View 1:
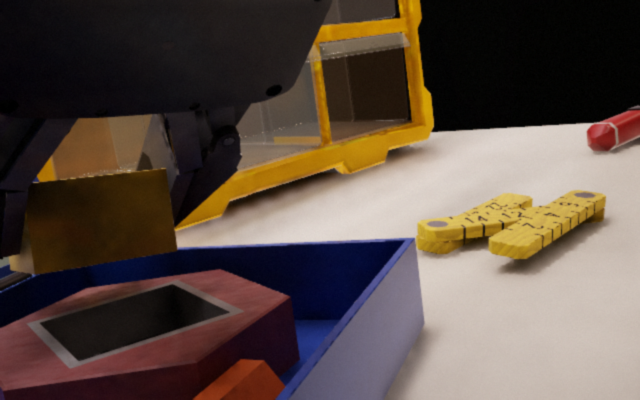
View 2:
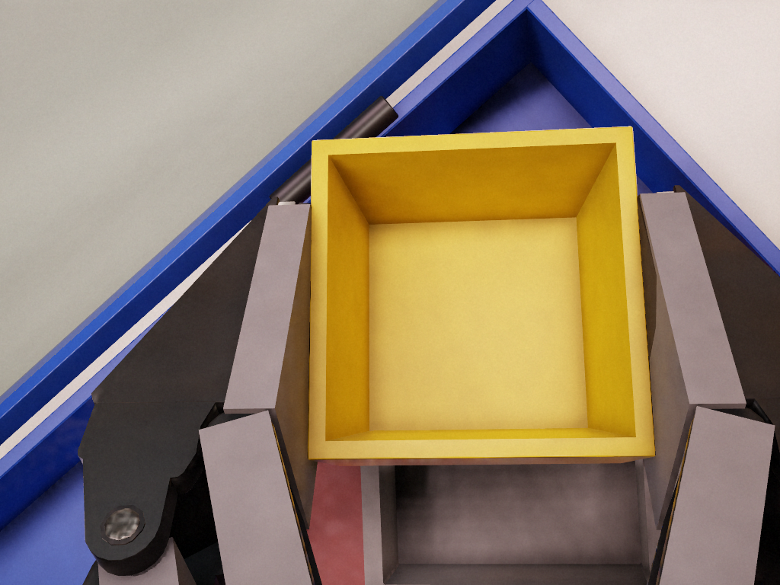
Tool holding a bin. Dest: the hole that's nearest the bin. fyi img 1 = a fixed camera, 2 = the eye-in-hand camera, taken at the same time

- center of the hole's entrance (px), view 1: (131, 317)
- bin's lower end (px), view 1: (91, 261)
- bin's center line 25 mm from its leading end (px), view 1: (81, 189)
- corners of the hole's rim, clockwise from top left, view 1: (39, 322), (172, 284), (230, 312), (78, 361)
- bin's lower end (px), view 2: (474, 325)
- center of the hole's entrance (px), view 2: (506, 451)
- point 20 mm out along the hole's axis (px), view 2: (500, 464)
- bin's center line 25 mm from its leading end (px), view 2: (474, 293)
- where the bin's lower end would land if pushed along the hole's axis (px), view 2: (482, 328)
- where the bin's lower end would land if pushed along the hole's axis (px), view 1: (100, 306)
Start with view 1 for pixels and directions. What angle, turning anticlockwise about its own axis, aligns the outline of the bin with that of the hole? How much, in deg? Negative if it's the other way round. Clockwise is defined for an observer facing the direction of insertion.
1
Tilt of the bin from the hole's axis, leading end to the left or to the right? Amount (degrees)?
left, 3 degrees
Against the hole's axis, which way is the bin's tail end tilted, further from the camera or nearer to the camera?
further
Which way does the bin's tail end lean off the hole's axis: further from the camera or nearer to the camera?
further
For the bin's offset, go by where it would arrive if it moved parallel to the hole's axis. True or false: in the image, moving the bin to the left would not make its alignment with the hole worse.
False
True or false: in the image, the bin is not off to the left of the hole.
False
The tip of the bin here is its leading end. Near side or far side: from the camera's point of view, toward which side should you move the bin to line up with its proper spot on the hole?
Near side
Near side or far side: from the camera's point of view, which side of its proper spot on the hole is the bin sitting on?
Far side
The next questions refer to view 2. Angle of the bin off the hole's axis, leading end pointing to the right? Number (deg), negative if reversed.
-5
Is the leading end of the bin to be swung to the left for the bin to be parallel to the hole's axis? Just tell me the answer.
no
